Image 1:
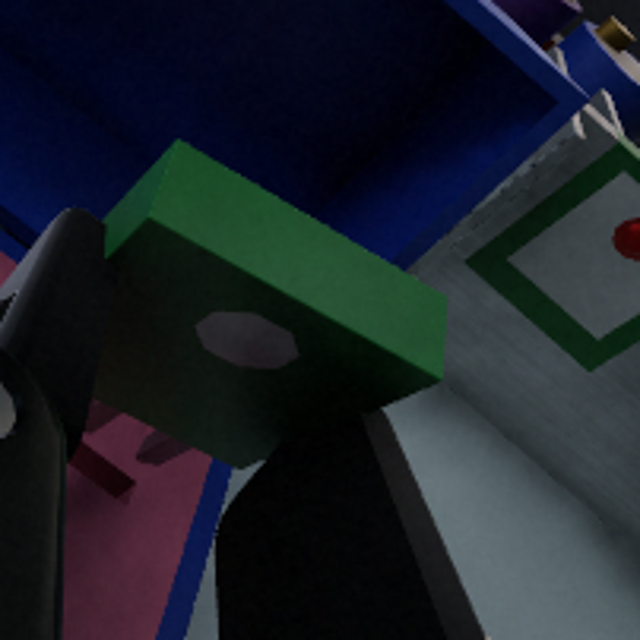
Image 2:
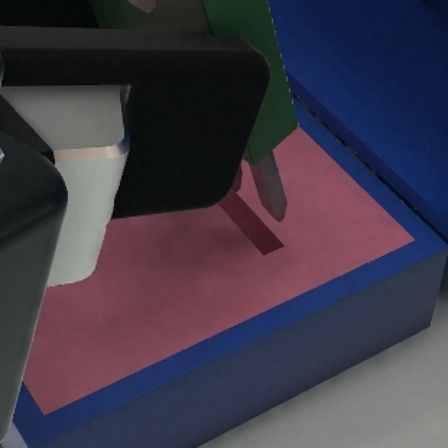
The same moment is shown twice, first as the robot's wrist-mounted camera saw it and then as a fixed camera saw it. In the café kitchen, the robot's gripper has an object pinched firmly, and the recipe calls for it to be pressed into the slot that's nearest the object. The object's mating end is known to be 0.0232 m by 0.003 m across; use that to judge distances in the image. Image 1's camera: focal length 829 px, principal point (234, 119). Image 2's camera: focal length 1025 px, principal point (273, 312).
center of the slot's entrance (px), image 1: (58, 440)
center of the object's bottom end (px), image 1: (74, 426)
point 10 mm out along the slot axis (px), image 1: (99, 403)
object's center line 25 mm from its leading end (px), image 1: (160, 366)
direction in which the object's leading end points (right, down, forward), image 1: [-0.51, 0.52, 0.69]
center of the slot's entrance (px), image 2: (232, 204)
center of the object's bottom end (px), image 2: (236, 189)
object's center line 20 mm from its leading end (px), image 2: (205, 101)
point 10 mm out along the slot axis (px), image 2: (233, 156)
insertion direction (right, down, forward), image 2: [-0.04, 0.65, 0.76]
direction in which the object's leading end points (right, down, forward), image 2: [0.19, 0.53, 0.82]
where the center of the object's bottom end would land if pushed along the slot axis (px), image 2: (235, 203)
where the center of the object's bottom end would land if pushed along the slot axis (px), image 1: (61, 437)
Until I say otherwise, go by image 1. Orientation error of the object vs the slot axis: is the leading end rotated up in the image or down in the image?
up
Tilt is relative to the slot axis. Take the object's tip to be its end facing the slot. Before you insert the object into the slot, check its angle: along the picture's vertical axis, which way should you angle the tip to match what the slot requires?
Down
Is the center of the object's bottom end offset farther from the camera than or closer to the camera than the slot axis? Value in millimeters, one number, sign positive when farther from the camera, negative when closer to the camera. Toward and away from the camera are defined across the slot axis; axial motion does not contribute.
1
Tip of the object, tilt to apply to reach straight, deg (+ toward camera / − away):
15°
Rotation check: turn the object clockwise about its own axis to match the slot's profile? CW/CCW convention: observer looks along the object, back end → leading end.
yes
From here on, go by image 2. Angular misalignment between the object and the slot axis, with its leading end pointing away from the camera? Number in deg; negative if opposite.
8
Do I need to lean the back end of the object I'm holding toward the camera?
No.
